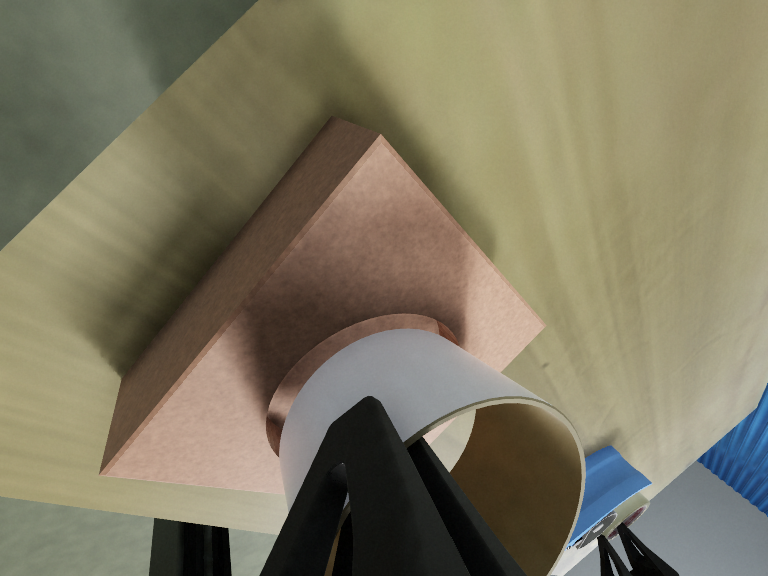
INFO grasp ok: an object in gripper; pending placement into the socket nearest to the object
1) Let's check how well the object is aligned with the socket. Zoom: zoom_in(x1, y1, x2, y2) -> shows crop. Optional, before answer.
zoom_in(180, 186, 570, 576)
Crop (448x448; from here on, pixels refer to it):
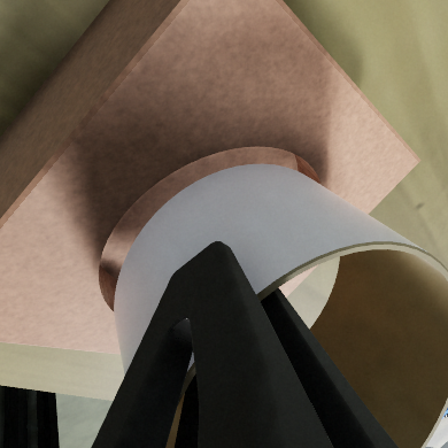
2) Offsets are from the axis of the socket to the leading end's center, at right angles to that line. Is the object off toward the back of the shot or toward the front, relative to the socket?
Toward the back
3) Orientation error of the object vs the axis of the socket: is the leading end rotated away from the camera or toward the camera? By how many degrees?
away, 17°
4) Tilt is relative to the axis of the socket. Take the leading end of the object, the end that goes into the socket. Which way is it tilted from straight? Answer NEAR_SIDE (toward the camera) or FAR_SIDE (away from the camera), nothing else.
FAR_SIDE
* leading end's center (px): (242, 281)
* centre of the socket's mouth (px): (222, 246)
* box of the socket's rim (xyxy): [99, 146, 323, 328]
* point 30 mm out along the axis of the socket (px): (264, 324)
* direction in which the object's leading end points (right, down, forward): [-0.39, -0.22, 0.89]
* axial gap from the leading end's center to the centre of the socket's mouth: 12.7 mm
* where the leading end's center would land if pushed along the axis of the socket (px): (226, 252)
